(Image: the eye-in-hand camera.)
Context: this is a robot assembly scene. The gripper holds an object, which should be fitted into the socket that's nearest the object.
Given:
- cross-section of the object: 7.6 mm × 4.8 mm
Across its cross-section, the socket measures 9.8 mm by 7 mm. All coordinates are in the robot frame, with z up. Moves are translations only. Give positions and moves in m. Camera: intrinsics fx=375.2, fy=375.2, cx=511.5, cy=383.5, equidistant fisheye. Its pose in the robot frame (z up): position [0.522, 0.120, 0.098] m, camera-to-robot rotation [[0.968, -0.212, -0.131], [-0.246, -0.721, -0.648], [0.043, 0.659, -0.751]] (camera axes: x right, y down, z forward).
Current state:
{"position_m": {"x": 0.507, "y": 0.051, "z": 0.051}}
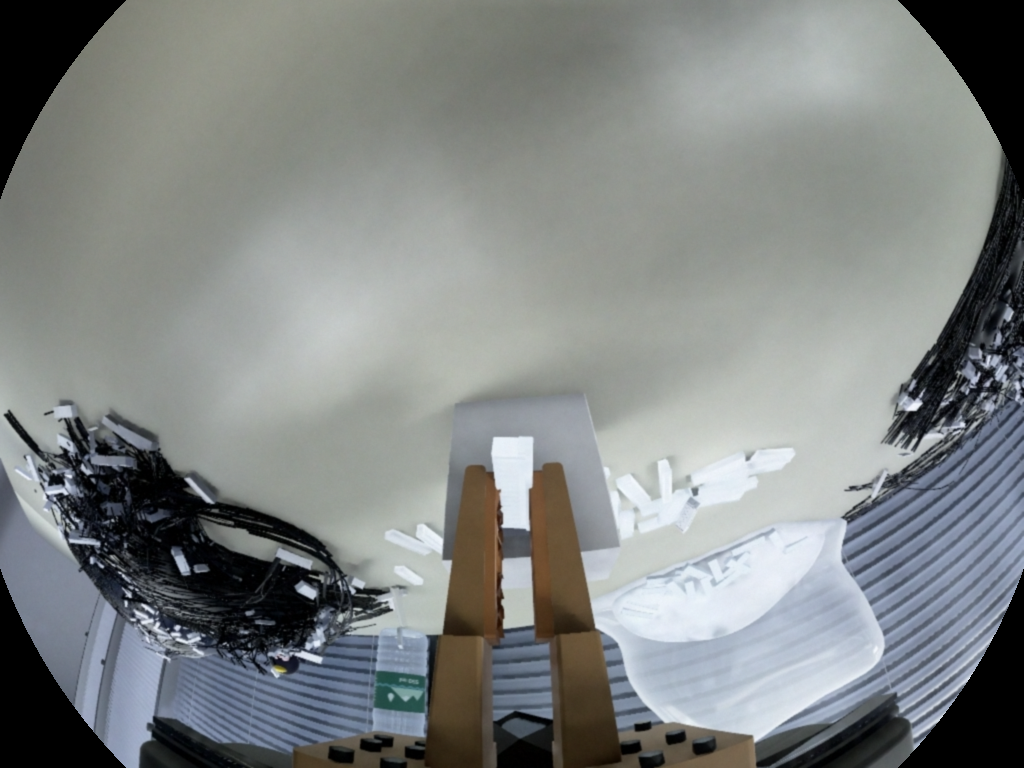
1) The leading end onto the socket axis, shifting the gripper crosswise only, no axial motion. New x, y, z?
{"x": 0.505, "y": 0.051, "z": 0.048}
